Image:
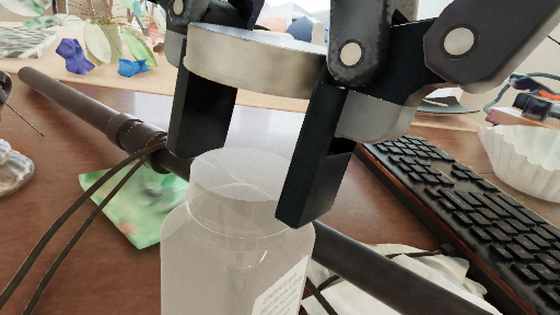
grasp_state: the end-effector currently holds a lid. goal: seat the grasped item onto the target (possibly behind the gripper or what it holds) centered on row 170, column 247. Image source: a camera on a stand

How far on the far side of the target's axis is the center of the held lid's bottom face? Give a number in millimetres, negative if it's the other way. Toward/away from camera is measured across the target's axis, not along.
-1.2

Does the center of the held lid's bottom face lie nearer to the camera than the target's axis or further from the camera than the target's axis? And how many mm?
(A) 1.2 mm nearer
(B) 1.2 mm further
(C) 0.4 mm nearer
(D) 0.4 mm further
A

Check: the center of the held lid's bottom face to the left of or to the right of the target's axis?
right

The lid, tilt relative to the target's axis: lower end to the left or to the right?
left

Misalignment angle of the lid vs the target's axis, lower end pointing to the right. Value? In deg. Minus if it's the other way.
-2
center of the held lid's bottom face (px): [266, 77]
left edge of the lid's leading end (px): [185, 61]
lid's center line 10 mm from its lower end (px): [272, 41]
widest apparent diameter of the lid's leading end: 164 px
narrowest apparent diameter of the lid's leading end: 28 px
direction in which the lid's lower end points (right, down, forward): [-0.20, 0.90, 0.38]
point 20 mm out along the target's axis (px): [255, 111]
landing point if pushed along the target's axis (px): [252, 172]
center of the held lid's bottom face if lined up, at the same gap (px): [260, 76]
